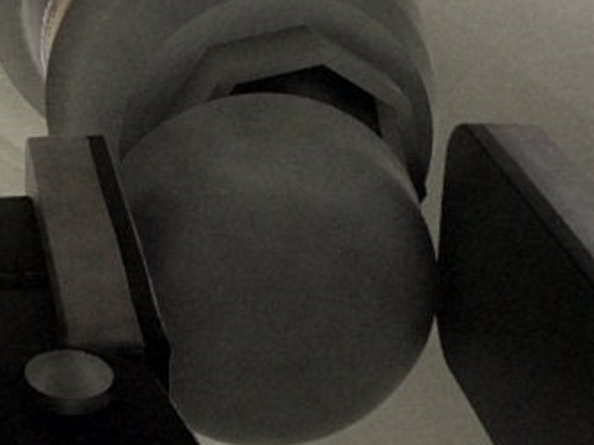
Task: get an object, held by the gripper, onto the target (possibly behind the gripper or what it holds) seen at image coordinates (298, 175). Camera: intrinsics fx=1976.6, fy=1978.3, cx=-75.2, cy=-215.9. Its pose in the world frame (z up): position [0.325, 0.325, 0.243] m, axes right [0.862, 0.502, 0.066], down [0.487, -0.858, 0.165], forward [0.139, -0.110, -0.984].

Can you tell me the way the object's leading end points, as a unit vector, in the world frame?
[-0.01, 0.05, -1.00]

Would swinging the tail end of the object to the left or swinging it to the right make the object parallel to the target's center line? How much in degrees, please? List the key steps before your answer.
Leading end at (254, 255)
10 mm back along its center line: (280, 310)
If it were straight, that would be at (283, 304)
The difference has a component of 2.1 px to the left
At about 12.08 px/mm, that's 2.1 / 12.08 = 0.2 mm
Its tail end leans asin(0.2 / 10) = 1° that way, so its leading end points to the right
Answer: right, 1°

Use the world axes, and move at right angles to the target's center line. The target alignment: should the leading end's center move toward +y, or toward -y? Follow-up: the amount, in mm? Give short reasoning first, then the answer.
Move to the right ≈ 5.3 mm, along [0.86, 0.50, 0.00]
Move toward the bottom of the picture ≈ -4.7 mm, along [0.50, -0.86, 0.00]
y: 5.3 × 0.5 + -4.7 × -0.86 = 6.7 mm
Answer: +y, 6.7 mm

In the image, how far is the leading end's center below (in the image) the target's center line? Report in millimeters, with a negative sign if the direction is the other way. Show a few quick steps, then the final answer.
Leading end at (254, 255), target at (298, 175)
Gap along the axis ≈ 6.5 mm
Pushed straight on, it lands at (238, 226)
Its miss has a component of 49.4 px toward the bottom of the picture
Scale that way ≈ 10.61 px/mm
Offset = 49.4 / 10.61 = 4.7 mm
Answer: 4.7

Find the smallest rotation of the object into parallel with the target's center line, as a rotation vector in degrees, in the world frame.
[-3, -1, 0]

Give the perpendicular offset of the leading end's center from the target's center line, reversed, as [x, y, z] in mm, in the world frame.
[2.3, 6.7, 0.0]

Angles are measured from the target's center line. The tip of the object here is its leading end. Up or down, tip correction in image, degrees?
Down 3°

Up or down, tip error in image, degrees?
Up 3°
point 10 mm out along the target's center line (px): (328, 218)
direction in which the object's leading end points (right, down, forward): [-0.05, -0.21, 0.98]
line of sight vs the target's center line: 25°
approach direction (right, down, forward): [-0.07, -0.16, 0.98]
